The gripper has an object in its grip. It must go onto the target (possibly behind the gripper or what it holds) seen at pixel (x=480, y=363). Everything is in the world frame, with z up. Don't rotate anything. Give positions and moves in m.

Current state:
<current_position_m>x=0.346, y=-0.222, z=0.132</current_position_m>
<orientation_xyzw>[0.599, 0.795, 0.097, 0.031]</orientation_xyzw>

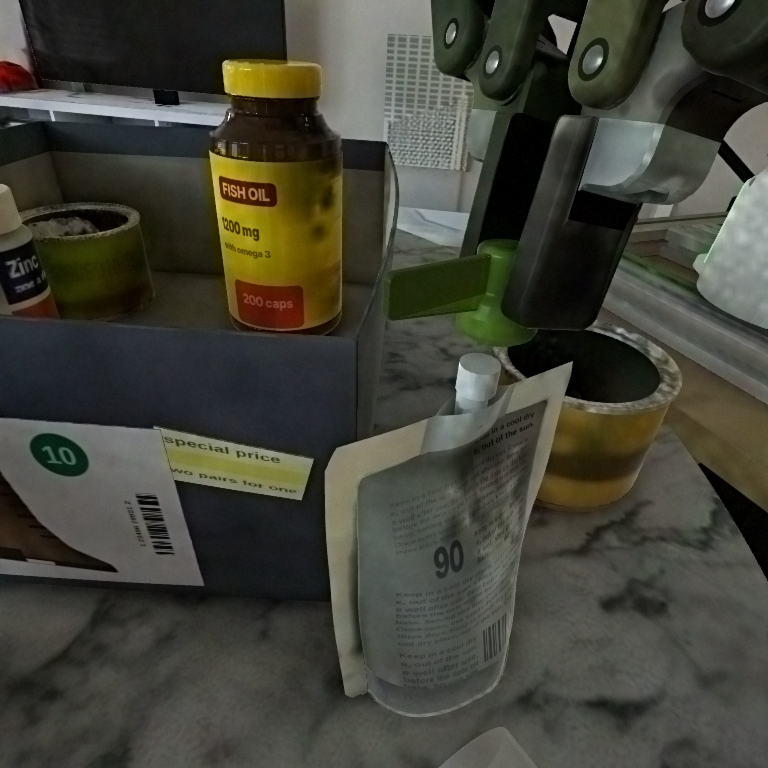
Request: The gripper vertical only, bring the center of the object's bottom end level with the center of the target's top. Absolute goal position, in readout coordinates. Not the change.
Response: x=0.346, y=-0.222, z=0.125

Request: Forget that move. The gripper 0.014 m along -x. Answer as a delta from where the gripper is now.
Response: x=-0.014, y=0.000, z=0.000
